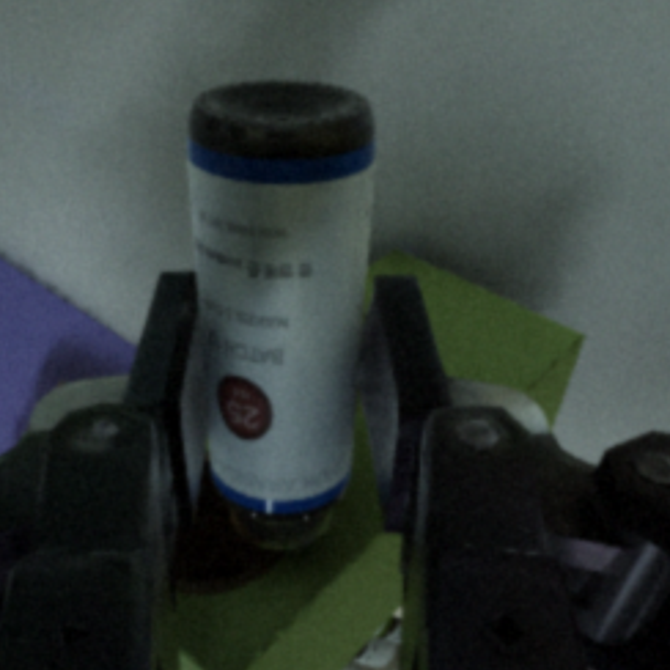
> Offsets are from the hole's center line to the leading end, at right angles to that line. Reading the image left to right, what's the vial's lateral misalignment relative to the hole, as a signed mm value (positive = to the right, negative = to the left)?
+13.9 mm
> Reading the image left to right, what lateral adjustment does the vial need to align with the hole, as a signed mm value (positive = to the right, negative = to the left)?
-13.9 mm
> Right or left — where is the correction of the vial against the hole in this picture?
Left
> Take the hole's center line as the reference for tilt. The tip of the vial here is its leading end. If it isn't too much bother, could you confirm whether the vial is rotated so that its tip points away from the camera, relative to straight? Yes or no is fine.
No
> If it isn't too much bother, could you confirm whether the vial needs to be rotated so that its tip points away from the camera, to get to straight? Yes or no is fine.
Yes
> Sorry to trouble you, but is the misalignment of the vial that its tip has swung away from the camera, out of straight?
No
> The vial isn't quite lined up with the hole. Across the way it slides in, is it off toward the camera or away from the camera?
toward
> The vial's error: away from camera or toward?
Toward the camera.
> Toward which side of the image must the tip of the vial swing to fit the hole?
Right
